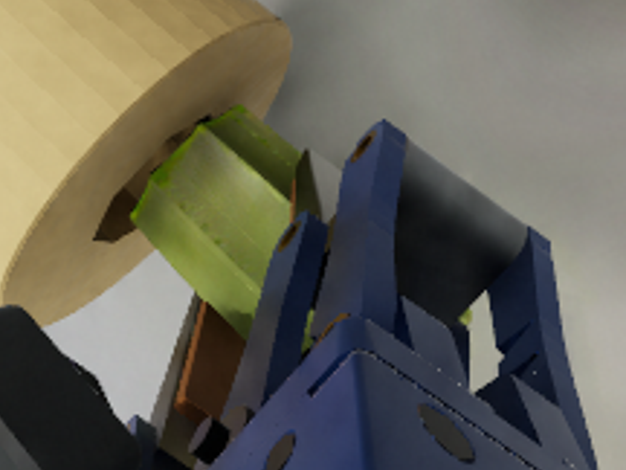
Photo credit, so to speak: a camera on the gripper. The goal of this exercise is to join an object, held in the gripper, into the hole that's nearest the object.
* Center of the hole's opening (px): x=159, y=182
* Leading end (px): x=189, y=165
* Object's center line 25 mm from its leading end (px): x=263, y=236
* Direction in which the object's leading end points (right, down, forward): [-0.70, -0.64, 0.32]
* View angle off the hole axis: 74°
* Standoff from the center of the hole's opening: 3.6 mm
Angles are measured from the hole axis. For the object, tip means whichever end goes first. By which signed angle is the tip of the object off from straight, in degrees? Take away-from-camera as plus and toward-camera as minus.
+3°
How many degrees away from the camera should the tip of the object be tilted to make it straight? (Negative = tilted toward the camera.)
-3°
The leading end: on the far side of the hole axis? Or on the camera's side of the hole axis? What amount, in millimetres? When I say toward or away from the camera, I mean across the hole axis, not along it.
Hard to tell from this view: somewhere between 11.0 mm to the camera's side and 0.0 mm. A closer look or another angle would help.
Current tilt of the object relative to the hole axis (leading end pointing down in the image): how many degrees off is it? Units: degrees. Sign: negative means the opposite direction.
-1
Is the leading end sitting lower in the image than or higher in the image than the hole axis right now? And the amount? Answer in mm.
Higher, 8.1 mm
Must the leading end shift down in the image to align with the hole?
Yes
